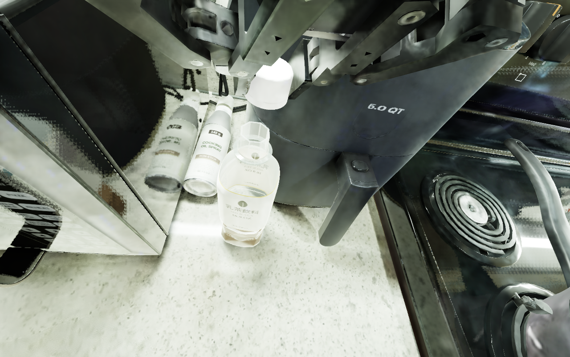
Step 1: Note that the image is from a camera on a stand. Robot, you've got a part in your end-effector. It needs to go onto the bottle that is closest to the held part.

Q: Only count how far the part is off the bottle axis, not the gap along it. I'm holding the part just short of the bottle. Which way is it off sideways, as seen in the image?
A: Right.
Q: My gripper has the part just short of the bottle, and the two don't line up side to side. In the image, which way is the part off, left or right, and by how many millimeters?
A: Right, 4.0 mm
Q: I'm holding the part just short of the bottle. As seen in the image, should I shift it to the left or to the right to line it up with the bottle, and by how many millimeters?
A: To the left, 4.0 mm
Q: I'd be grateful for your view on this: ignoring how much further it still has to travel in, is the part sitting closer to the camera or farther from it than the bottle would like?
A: farther
